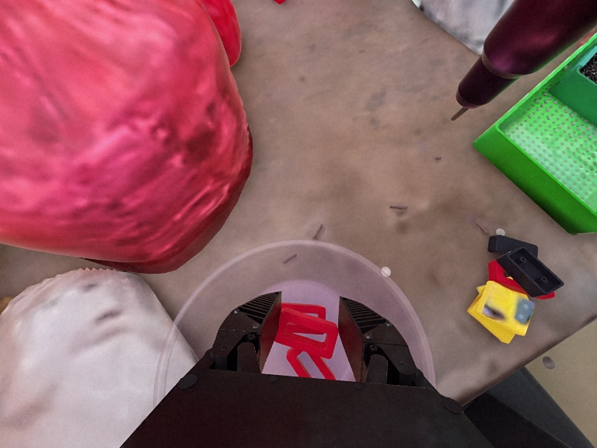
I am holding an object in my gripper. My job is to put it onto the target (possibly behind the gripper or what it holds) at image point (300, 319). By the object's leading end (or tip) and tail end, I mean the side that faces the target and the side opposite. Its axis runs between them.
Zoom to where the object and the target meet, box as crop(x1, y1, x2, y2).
crop(210, 280, 330, 400)
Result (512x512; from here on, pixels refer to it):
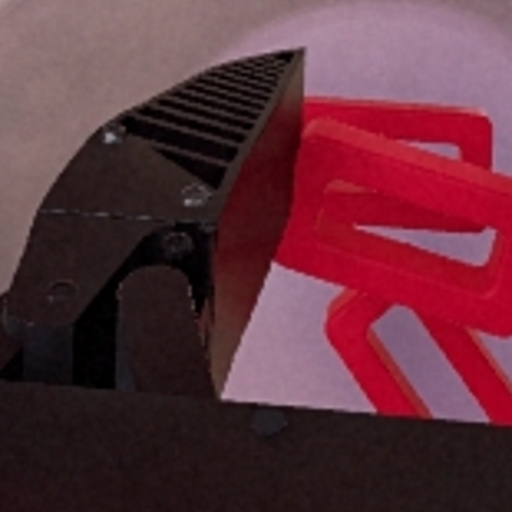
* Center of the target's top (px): [384, 168]
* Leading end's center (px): [409, 211]
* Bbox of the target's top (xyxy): [271, 100, 495, 237]
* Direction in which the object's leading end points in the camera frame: [0.04, 0.07, 1.00]
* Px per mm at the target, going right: 4.7
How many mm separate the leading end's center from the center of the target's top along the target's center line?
Can't tell exactly when looking along the axis: probably 16 to 38 mm. A look from the side would help.
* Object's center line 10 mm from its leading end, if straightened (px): [411, 227]
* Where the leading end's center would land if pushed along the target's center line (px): [405, 181]
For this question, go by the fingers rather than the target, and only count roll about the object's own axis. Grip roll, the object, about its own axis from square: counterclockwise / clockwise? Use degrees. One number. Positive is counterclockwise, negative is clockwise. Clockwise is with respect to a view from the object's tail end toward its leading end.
-12
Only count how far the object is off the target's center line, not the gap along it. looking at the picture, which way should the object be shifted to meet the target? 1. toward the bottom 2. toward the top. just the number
2
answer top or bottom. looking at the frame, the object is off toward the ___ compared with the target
bottom
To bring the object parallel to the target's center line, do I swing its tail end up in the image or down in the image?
Up
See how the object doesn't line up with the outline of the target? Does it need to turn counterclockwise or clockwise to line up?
counterclockwise
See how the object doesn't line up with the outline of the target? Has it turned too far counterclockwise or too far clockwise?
clockwise
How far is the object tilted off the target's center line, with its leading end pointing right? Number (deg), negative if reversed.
2
